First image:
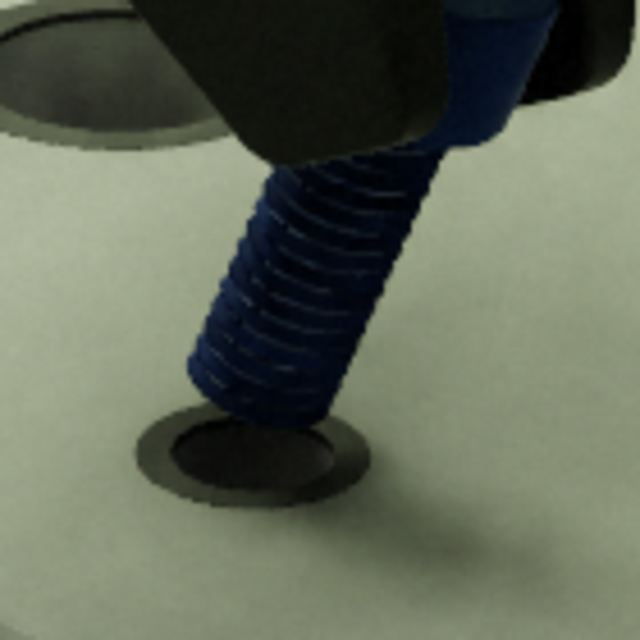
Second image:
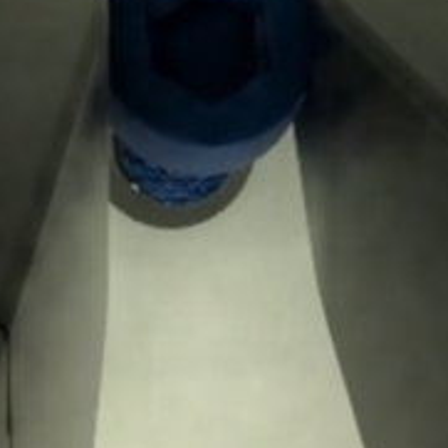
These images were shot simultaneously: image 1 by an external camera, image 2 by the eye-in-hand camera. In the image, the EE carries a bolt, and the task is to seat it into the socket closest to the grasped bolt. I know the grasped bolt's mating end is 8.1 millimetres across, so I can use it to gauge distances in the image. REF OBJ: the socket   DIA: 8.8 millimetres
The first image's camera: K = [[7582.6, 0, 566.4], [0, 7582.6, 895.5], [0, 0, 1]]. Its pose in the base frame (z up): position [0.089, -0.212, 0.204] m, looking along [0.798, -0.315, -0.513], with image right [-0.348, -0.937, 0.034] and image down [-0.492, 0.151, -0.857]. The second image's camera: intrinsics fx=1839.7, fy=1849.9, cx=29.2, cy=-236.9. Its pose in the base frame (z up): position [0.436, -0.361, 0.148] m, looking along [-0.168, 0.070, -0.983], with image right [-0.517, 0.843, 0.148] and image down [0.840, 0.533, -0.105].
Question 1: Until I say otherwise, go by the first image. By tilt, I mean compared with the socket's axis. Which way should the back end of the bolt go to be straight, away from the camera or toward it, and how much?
Away from the camera, 5 degrees.

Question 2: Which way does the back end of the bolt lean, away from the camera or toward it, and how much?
Toward the camera, 5 degrees.

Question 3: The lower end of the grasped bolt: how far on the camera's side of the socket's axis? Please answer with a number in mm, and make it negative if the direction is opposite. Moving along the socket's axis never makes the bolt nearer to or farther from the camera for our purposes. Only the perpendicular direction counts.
-0.6
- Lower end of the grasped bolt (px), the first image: (256, 389)
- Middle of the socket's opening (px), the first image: (252, 453)
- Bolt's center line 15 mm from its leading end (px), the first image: (356, 163)
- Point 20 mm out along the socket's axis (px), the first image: (257, 114)
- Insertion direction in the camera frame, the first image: [-0.03, 0.86, 0.51]
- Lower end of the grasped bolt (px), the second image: (176, 147)
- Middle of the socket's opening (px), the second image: (172, 139)
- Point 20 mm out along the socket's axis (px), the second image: (244, 169)
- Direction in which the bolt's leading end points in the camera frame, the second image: [0.01, 0.41, 0.91]
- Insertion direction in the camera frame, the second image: [-0.15, 0.10, 0.98]
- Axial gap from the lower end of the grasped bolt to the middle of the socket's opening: 3.5 mm
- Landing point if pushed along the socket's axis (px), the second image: (165, 142)
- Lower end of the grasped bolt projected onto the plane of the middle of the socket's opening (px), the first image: (255, 448)
